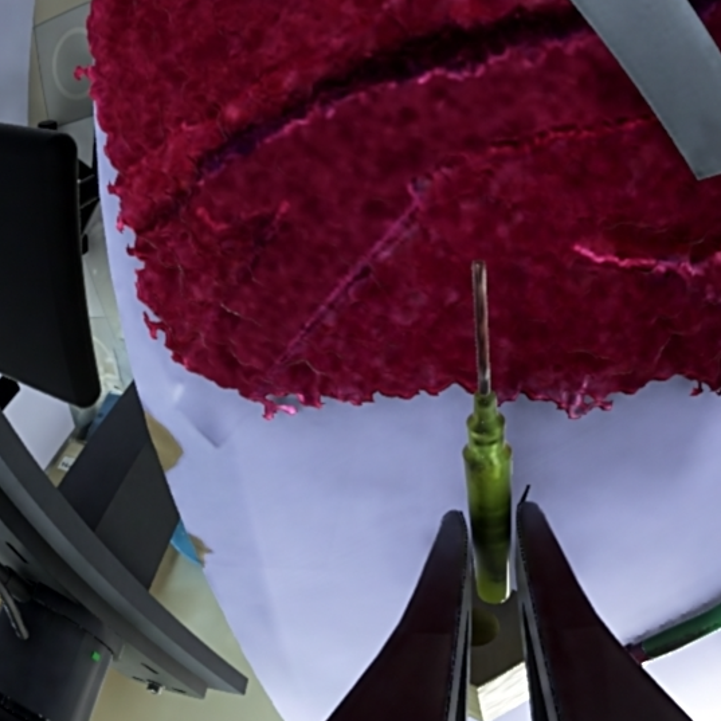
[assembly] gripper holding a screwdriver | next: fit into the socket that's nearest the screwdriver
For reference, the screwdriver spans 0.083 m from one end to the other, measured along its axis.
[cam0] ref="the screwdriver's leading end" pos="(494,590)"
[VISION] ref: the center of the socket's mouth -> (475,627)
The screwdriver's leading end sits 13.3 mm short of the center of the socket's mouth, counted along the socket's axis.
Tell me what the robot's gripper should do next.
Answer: Swing the screwdriver's rear end 3° towards the camera, pivoting on its leading end. Move the screwdriver 5.5 mm left and 3.4 mm towards the camera. Then guide it straight in.

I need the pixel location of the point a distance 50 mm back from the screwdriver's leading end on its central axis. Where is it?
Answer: (486,439)

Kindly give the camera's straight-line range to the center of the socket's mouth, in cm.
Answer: 13.8 cm

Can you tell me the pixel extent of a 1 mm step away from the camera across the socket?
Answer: 3.4

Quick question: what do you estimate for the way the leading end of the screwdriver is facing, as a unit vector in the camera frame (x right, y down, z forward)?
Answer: [0.05, 0.88, 0.48]

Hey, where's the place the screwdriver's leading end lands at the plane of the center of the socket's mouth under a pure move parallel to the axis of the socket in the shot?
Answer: (495,613)

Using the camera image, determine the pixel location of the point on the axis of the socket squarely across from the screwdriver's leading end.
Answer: (472,605)

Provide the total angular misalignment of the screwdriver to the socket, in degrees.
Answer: 3°
